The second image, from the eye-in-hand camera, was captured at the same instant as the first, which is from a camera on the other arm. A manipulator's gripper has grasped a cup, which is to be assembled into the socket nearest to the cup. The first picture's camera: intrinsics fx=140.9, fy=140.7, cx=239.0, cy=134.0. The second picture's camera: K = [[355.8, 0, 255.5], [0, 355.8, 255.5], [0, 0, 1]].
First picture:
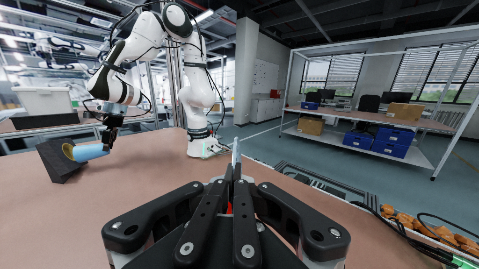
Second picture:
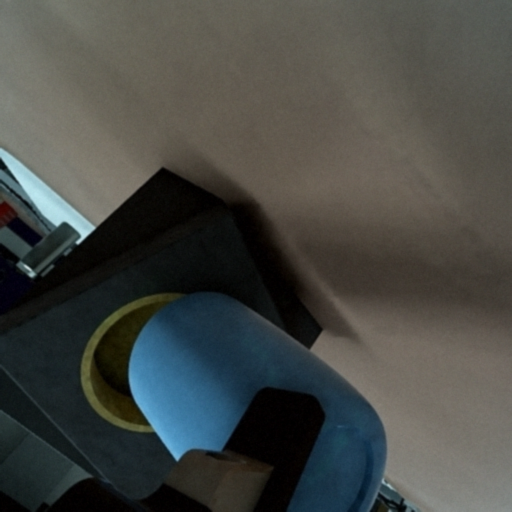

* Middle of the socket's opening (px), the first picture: (71, 152)
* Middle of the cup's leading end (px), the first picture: (77, 154)
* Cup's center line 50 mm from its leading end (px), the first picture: (92, 151)
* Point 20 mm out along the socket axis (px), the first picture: (76, 150)
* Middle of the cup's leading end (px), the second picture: (200, 359)
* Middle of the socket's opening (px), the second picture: (166, 365)
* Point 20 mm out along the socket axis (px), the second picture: (170, 385)
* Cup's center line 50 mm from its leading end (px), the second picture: (241, 398)
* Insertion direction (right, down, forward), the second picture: [-0.33, -0.27, 0.90]
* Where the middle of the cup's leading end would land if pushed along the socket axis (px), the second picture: (196, 348)
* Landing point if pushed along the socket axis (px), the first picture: (74, 155)
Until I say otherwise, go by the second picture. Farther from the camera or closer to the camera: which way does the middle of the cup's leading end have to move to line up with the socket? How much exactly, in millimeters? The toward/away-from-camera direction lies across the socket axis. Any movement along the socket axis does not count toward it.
Farther, 4.6 mm
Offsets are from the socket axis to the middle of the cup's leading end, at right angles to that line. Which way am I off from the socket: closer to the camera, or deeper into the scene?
Closer to the camera.
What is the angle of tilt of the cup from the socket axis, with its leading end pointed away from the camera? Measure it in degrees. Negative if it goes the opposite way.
6.8
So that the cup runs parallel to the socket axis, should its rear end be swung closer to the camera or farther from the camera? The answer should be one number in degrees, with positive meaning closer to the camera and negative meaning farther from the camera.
-6.8
